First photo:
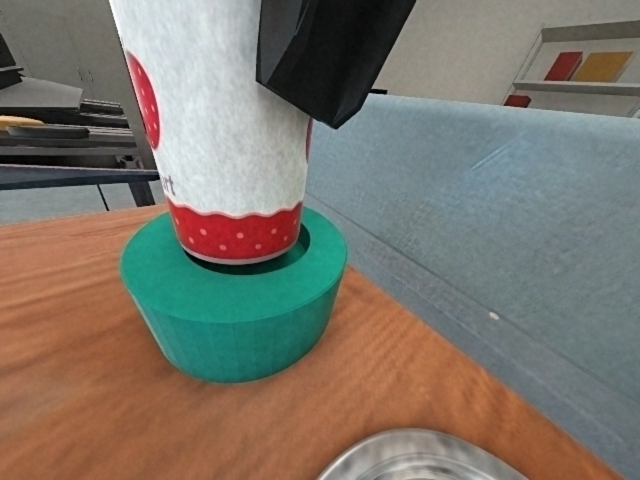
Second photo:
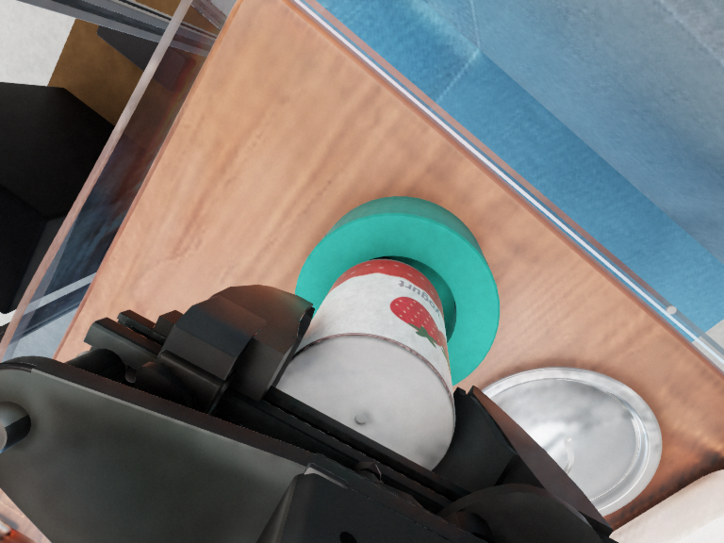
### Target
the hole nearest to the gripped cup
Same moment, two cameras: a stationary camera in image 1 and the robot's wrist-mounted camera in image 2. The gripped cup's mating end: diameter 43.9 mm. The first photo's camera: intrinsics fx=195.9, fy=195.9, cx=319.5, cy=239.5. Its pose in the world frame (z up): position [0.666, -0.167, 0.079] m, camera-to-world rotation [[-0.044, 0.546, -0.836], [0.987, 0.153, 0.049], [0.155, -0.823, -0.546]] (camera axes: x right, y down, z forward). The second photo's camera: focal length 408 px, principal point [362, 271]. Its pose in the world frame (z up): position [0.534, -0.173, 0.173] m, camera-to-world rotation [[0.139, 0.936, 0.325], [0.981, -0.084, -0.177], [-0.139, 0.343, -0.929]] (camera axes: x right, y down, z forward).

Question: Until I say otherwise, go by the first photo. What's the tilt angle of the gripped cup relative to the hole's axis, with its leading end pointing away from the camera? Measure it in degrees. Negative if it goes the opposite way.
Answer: -1

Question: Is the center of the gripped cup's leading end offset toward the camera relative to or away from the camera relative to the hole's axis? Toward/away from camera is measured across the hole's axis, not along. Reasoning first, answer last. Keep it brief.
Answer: The first photo: leading end at [244, 229], hole at [252, 233]
The second photo: leading end at [383, 313], hole at [393, 314]
Let g be the gap along the axis, d the offset away from the first photo's camera, and s the offset to the right in the first photo
s ≈ -2.9 mm
In the first photo it looks 1.5 mm out along the axis: 0.84 g + 0.54 d + 0.01 s = 1.5
In the second photo it looks 0.1 mm out along the axis: 0.44 g - 0.73 d - 0.51 s = 0.1
Solving: g = 0.4 mm, d = 2.2 mm
=> away
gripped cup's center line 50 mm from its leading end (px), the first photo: [234, 67]
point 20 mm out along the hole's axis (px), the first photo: [250, 184]
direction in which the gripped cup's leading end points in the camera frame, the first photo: [-0.15, 0.83, 0.53]
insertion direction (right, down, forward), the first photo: [-0.15, 0.82, 0.55]
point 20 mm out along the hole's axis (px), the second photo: [389, 341]
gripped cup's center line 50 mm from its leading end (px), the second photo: [366, 394]
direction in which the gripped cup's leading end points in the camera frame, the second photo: [0.14, -0.33, 0.93]
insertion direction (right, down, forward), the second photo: [0.14, -0.34, 0.93]
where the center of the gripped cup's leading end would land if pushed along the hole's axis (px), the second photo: [383, 312]
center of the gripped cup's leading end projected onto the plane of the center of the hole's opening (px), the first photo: [244, 230]
